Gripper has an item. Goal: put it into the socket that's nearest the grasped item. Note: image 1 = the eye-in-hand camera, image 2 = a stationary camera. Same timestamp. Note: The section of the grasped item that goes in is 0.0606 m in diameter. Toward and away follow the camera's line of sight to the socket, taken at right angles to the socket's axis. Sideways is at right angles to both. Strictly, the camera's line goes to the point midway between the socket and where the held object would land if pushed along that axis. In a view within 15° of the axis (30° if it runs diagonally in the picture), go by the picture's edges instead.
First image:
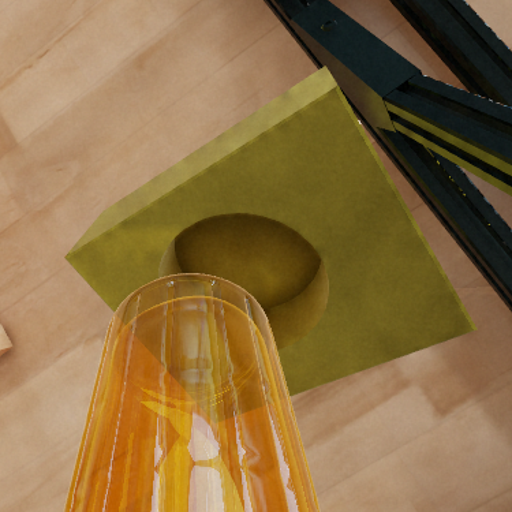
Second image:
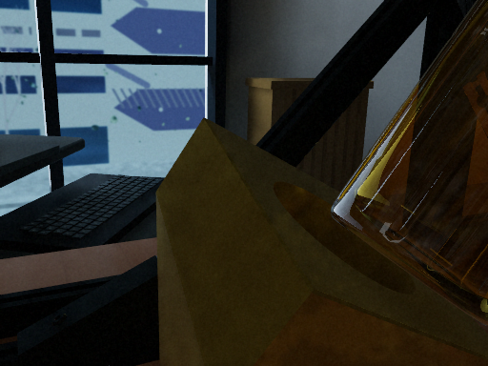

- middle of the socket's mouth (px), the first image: (241, 289)
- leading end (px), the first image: (189, 336)
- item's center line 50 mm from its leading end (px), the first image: (191, 463)
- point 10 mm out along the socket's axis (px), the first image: (238, 307)
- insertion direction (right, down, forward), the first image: [0.14, -0.45, 0.88]
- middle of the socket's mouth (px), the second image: (343, 233)
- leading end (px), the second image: (403, 268)
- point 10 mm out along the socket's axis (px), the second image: (360, 211)
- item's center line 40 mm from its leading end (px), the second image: (479, 165)
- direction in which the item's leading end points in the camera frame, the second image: [-0.57, 0.82, 0.06]
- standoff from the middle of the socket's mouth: 6.3 mm
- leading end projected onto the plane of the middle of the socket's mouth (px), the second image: (391, 283)
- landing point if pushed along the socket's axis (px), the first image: (192, 325)
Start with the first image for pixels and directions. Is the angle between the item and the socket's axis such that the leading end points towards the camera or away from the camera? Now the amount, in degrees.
away, 2.6°
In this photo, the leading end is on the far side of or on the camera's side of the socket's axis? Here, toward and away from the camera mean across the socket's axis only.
far side
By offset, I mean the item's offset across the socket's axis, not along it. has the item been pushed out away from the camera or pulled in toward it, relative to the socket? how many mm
pushed out away from the camera, 21.6 mm
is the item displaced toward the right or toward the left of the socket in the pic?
toward the left
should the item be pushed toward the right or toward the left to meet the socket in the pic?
toward the right
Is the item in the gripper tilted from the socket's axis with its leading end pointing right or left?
left
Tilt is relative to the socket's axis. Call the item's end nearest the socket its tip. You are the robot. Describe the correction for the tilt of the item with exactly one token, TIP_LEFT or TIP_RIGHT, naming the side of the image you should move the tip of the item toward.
TIP_RIGHT
